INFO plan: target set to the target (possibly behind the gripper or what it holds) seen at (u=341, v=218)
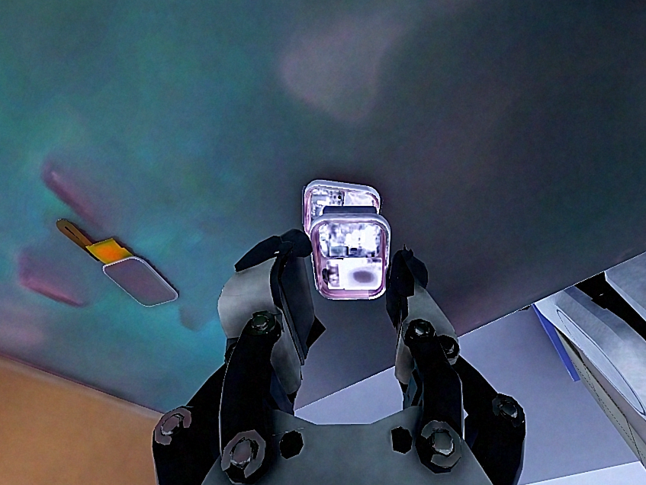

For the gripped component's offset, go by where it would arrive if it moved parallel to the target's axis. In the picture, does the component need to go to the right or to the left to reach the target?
It needs to go to the left.

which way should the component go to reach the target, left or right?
left

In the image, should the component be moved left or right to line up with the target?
Left

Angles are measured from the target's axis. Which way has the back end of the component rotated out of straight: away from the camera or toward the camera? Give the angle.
Toward the camera, 5°

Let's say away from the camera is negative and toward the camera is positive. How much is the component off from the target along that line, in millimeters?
-3.8 mm

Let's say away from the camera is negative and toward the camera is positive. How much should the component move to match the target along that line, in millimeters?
+3.8 mm
